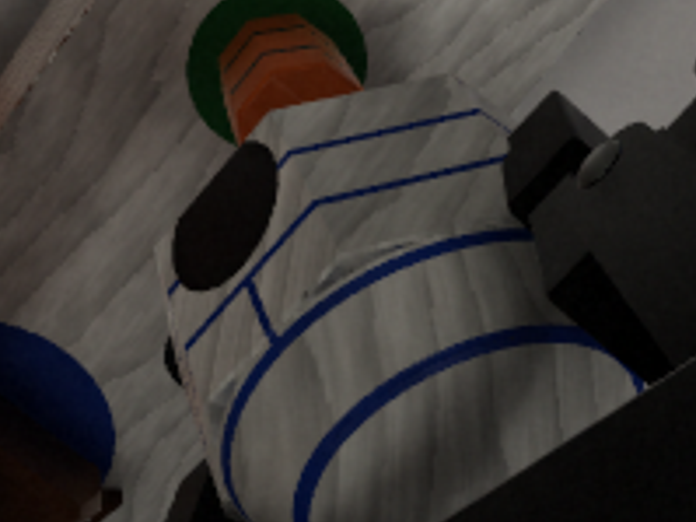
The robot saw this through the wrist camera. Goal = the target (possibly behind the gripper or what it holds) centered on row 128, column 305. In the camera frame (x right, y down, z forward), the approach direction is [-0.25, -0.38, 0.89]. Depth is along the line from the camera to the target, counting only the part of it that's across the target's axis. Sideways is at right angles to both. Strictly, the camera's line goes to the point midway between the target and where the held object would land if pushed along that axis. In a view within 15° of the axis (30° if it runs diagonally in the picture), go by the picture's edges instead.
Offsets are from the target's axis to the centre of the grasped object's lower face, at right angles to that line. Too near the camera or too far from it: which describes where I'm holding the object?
Too far from it.

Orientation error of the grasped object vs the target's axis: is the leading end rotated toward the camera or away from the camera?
Toward

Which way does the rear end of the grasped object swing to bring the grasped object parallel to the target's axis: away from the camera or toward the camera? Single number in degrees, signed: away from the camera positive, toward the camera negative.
-14

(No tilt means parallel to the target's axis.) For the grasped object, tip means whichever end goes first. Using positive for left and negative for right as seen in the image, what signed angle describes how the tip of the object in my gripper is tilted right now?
2°

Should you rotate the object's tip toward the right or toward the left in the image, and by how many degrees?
Toward the right, 2°

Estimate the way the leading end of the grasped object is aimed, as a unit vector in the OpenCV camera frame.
[-0.35, -0.55, 0.76]

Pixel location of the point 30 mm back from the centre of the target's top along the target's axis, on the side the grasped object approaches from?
(362, 249)

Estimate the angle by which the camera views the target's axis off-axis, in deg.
24°

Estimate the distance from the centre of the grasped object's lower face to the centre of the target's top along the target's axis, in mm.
28.1 mm

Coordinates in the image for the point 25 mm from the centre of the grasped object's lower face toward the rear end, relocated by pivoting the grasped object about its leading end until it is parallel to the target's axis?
(441, 420)

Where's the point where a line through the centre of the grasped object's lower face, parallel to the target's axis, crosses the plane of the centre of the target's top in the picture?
(313, 147)
